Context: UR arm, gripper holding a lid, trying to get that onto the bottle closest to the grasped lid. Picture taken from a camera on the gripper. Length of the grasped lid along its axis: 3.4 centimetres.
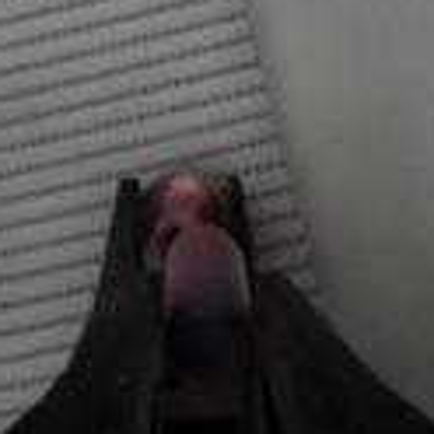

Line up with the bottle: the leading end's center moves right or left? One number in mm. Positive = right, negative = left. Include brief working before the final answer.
Leading end at (204, 259), bottle at (174, 246)
Gap along the axis ≈ 15.4 mm
Pushed straight on, it lands at (204, 242)
Its miss has a component of 29.8 px right
Scale that way ≈ 4.13 px/mm
Offset = 29.8 / 4.13 = 7.2 mm
=> -7.2

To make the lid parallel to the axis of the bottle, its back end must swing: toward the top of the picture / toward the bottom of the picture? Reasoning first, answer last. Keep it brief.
Leading end at (204, 259)
30 mm back along its center line: (208, 340)
If it were straight, that would be at (205, 310)
The difference has a component of 30.7 px toward the bottom of the picture
At about 6.34 px/mm, that's 30.7 / 6.34 = 4.8 mm
Its back end leans asin(4.8 / 30) = 9° that way, so its leading end points toward the top of the picture
=> Up

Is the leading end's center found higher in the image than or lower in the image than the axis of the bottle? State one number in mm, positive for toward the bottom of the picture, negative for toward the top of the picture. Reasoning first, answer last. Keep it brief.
Leading end at (204, 259), bottle at (174, 246)
Gap along the axis ≈ 15.4 mm
Pushed straight on, it lands at (204, 242)
Its miss has a component of 4.0 px toward the top of the picture
Scale that way ≈ 4.17 px/mm
Offset = 4.0 / 4.17 = 1.0 mm
=> -1.0

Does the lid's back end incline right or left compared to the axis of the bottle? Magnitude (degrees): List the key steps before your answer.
Leading end at (204, 259)
30 mm back along its center line: (208, 340)
If it were straight, that would be at (205, 310)
The difference has a component of 3.3 px right
At about 6.25 px/mm, that's 3.3 / 6.25 = 0.5 mm
Its back end leans asin(0.5 / 30) = 1° that way, so its leading end points left
=> Right, 1°
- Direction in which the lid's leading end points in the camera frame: [0.03, -0.12, 0.99]
